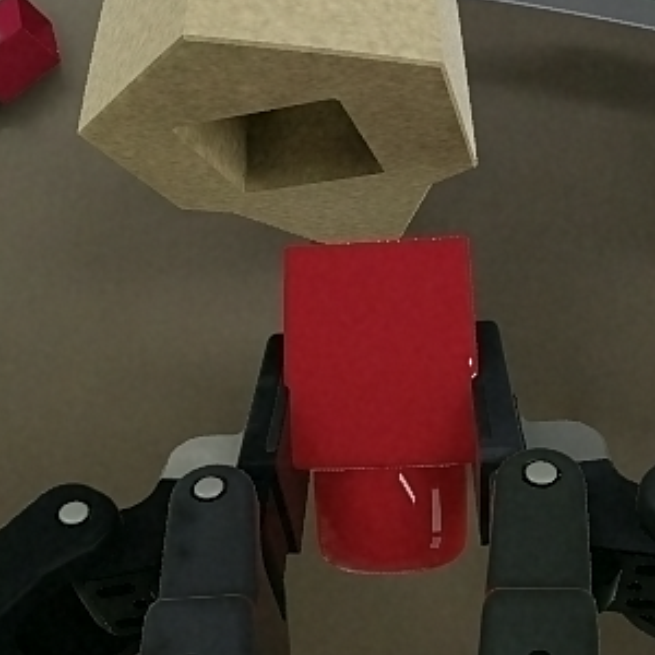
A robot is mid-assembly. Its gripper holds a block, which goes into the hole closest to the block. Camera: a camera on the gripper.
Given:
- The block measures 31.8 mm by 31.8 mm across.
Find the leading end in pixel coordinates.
(381, 265)
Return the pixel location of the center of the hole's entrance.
(284, 152)
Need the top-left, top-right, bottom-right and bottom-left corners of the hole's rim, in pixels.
(170, 128), (337, 97), (385, 172), (244, 193)
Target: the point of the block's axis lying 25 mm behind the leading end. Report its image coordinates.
(386, 395)
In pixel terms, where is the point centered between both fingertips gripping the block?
(385, 365)
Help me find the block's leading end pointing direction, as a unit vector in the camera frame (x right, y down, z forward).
[-0.04, -0.91, 0.41]
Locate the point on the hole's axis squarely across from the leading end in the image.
(282, 273)
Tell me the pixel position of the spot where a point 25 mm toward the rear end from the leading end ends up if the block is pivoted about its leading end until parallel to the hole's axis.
(387, 395)
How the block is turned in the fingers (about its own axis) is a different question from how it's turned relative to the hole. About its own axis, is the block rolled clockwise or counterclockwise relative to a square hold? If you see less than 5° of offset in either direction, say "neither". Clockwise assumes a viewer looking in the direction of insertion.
neither
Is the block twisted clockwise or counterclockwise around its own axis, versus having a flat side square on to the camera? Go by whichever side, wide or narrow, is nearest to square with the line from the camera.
Counterclockwise
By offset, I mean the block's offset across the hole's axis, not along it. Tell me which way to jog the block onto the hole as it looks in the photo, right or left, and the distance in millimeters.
Left, 19 millimeters
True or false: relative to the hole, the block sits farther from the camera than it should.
False
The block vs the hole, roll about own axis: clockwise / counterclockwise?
Clockwise
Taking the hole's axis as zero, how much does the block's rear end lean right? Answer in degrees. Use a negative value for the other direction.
0
